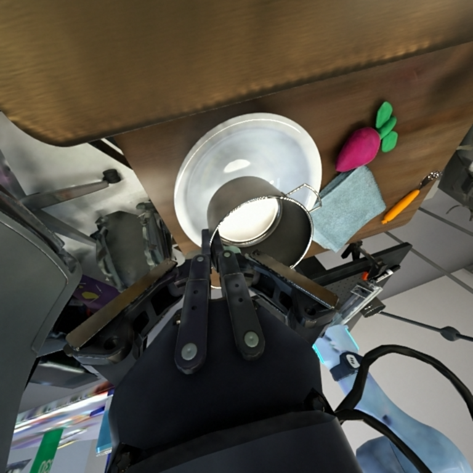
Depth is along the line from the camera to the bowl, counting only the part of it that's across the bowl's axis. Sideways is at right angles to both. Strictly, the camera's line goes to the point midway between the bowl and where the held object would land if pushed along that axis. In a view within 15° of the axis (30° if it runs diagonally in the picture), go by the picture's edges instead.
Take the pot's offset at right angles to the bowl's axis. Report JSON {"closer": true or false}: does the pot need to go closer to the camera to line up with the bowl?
{"closer": false}
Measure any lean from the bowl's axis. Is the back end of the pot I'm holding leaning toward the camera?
Yes.
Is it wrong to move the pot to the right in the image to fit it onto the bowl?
No
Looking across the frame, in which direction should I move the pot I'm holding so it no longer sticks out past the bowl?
To the right.
